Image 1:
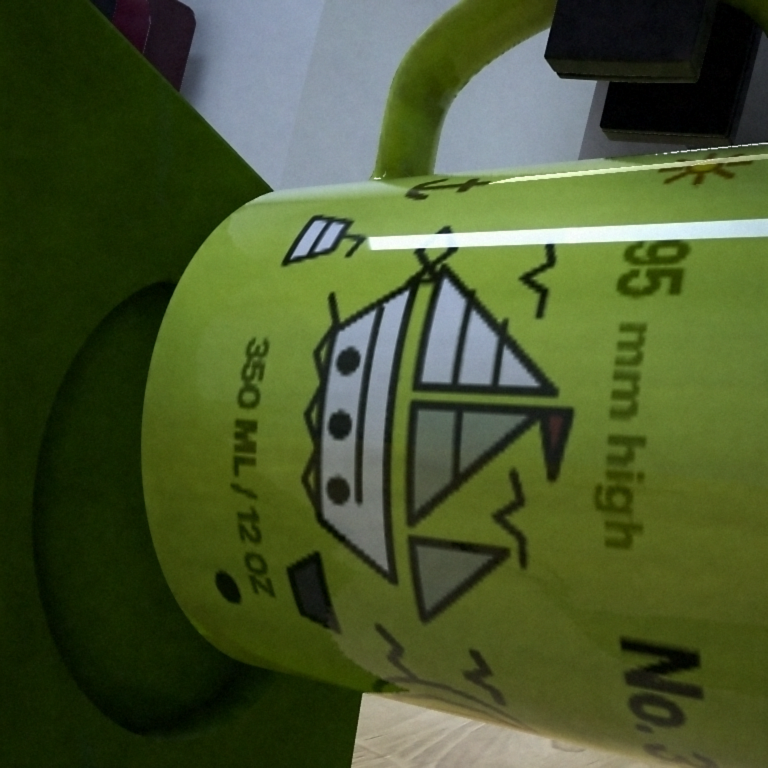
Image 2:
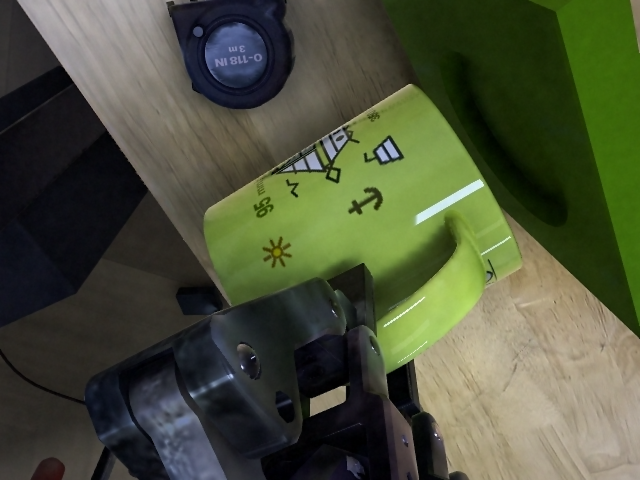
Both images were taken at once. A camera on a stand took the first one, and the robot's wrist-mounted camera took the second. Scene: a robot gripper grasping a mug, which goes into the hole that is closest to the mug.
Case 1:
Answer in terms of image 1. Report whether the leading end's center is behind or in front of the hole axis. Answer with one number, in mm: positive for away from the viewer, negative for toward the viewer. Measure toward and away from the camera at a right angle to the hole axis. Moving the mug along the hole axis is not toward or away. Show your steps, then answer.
Image 1: leading end at (306, 426), hole at (213, 501)
Image 2: leading end at (465, 175), hole at (499, 140)
Let g be the gap along the axis, d the offset away from image 1's camera, and s the offset downward in image 1
s ≈ -13.8 mm
In image 1 it looks 15.9 mm out along the axis: 0.78 g + 0.63 d + 0.03 s = 15.9
In image 2 it looks 3.8 mm across the axis (down is positive): 0.93 d - 0.36 s = 3.8
Solving: g = 21.9 mm, d = -1.3 mm
Answer: -1.3
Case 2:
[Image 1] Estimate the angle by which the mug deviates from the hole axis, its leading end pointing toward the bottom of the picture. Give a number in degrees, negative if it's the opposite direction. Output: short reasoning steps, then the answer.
Leading end at (306, 426)
50 mm back along its center line: (575, 445)
If it were straight, that would be at (578, 419)
The difference has a component of 26.1 px toward the bottom of the picture
At about 6.52 px/mm, that's 26.1 / 6.52 = 4.0 mm
Its rear end leans asin(4.0 / 50) = 5° that way, so its leading end points toward the top of the picture
Answer: -5
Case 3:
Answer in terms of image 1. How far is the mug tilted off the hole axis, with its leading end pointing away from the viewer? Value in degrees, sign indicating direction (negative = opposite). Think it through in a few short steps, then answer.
If it were straight, the mug would be seen about 57° from end-on
It's seen about 55° from end-on
Its rear end leans 57 - 55 = 2° toward the viewer, so its leading end points away from the viewer
Answer: +2
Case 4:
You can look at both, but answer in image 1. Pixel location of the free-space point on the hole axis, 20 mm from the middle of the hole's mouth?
(301, 503)
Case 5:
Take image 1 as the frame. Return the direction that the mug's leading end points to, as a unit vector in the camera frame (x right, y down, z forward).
[-0.86, -0.03, 0.50]
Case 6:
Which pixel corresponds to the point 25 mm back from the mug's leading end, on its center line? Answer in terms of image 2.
(409, 208)
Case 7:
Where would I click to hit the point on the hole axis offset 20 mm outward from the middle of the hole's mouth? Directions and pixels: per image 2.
(458, 168)
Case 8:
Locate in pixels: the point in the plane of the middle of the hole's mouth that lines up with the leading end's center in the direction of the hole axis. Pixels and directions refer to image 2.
(512, 143)
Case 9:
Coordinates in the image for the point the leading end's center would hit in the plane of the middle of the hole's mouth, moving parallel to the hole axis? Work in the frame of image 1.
(210, 429)
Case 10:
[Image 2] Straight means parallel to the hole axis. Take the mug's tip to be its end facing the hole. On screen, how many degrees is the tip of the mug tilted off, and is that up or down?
3°, down
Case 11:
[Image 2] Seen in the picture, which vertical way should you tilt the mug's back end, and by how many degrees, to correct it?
Down, 3°
